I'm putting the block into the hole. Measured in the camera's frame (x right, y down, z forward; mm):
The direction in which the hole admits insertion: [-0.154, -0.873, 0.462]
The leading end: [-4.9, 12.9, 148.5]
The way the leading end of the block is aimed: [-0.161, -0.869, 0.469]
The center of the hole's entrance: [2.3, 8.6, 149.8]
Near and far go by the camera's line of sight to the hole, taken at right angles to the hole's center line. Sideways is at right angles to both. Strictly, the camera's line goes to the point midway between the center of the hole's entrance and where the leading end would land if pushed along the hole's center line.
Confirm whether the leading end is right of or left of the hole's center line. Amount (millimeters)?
Left, 7.9 mm
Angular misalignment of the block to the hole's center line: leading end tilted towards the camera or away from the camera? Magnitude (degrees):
0°
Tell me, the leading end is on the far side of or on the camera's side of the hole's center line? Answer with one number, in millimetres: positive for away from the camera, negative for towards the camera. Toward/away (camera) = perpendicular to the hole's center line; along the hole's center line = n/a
0.4
